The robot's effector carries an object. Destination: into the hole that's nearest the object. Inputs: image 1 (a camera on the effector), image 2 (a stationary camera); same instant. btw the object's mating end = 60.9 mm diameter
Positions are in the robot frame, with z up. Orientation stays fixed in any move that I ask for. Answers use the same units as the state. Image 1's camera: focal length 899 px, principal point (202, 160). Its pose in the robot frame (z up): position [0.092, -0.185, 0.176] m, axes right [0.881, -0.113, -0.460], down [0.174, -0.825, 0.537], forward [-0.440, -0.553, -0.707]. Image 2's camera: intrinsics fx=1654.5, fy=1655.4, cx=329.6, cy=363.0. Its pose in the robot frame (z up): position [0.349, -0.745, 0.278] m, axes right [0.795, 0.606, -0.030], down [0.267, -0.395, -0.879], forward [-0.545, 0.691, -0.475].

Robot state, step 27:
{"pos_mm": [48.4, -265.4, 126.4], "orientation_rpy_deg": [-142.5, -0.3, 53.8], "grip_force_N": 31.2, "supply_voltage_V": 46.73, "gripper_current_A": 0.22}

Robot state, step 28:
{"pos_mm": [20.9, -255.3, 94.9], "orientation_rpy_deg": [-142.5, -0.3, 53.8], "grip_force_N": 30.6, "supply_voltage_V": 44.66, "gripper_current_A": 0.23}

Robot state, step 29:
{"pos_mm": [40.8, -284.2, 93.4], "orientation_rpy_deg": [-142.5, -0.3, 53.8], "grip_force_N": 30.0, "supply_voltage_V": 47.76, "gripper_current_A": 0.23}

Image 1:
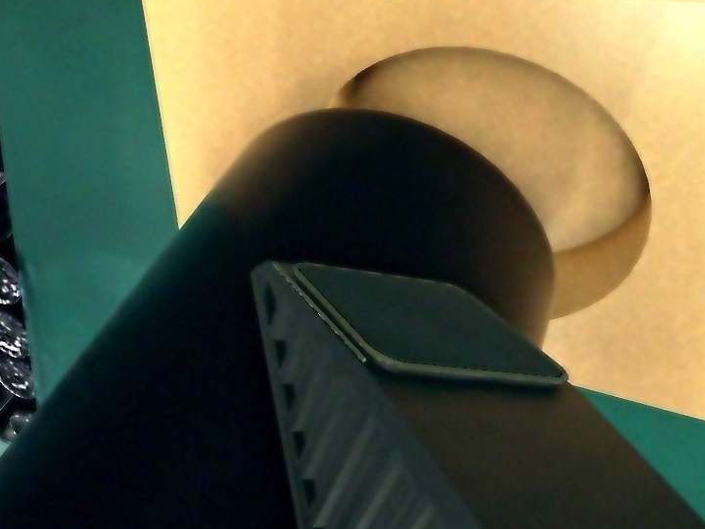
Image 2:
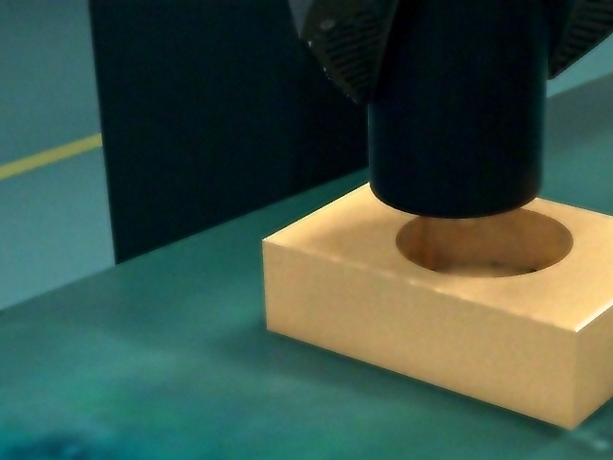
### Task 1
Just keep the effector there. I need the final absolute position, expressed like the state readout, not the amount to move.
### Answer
[40.8, -284.2, 93.4]
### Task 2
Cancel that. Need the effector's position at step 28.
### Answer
[20.9, -255.3, 94.9]
